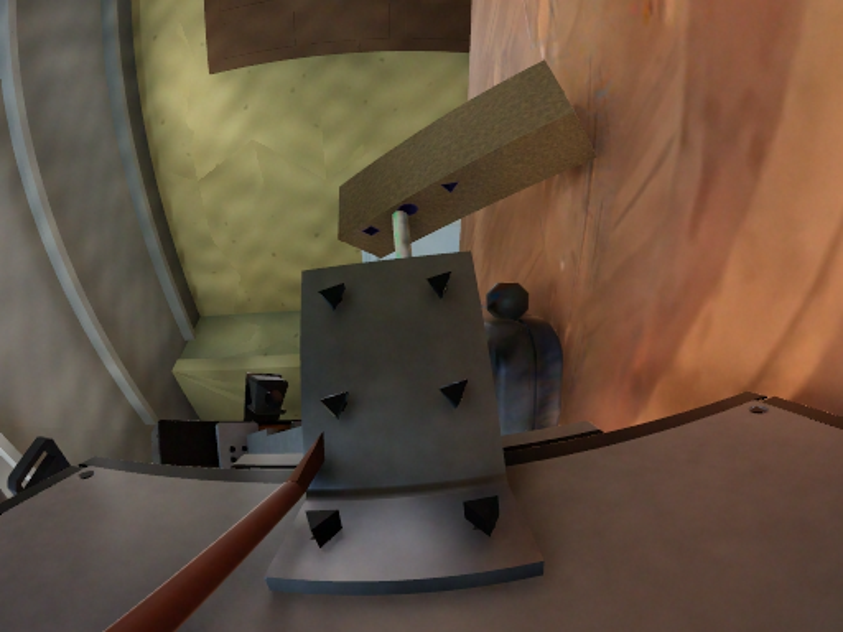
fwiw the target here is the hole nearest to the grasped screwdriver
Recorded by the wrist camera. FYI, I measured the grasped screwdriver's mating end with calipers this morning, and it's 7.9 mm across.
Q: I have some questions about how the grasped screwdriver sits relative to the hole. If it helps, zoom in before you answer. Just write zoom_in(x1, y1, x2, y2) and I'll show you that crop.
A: zoom_in(310, 120, 480, 290)
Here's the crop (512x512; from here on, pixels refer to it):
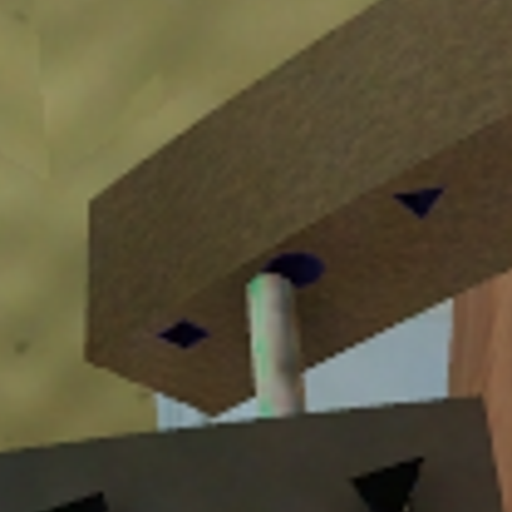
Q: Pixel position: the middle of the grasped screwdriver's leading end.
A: [270, 287]
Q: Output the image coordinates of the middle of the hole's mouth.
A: [293, 270]
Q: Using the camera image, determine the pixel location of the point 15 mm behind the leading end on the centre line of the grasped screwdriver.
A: [276, 361]
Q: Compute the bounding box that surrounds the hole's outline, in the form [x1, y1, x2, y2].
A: [266, 255, 319, 286]
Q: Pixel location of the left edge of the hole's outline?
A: [266, 273]
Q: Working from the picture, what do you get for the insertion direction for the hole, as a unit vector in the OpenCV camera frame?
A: [-0.09, -0.94, 0.33]
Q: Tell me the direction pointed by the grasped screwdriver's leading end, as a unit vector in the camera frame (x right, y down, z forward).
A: [-0.10, -0.92, 0.37]
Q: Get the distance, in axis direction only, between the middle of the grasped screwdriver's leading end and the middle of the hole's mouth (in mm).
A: 1.8
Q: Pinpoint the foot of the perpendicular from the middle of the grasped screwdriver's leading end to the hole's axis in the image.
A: [294, 279]
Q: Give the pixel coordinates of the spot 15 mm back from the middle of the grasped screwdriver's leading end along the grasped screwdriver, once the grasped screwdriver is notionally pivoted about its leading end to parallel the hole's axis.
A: [275, 363]
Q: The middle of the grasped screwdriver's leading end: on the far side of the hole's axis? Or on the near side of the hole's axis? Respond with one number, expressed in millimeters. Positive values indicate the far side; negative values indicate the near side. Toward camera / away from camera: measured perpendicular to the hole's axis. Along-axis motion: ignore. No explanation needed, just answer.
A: 1.6
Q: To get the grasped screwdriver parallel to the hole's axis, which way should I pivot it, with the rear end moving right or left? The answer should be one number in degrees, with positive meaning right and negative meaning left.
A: 0
